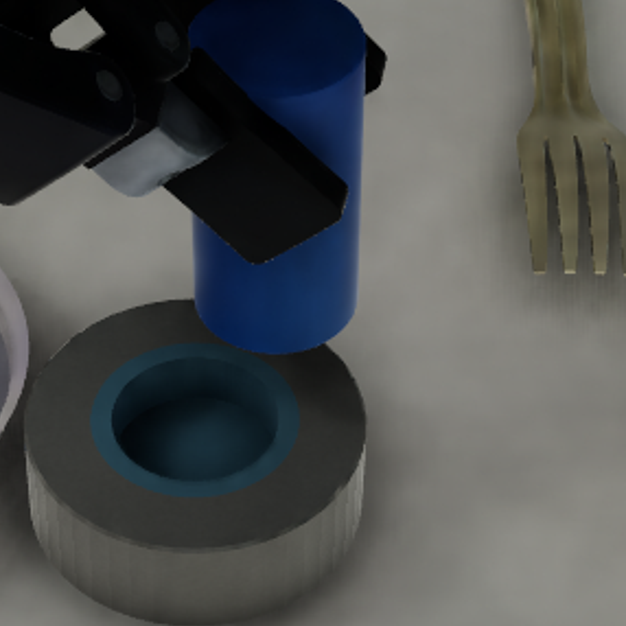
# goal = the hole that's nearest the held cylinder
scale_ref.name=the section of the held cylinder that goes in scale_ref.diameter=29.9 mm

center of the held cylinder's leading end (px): (275, 296)
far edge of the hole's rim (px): (196, 357)
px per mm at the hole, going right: 5.5
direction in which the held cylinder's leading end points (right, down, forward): [0.02, 0.67, 0.74]
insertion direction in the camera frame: [0.01, 0.67, 0.75]

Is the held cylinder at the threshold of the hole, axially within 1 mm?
no
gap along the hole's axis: 16 mm
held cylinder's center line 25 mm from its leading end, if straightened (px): (278, 195)
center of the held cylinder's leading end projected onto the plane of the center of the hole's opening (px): (274, 357)

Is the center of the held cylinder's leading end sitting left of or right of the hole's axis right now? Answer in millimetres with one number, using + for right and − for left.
15

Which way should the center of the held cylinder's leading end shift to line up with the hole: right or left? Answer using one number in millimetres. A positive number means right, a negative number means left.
-15

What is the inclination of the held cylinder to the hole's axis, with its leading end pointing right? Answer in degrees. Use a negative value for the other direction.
1

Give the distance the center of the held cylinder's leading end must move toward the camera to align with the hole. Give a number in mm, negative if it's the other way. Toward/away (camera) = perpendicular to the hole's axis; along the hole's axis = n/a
15

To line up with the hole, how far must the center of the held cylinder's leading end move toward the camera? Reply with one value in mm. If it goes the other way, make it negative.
15

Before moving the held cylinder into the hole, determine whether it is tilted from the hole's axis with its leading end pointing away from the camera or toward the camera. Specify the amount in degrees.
1° toward
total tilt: 1°
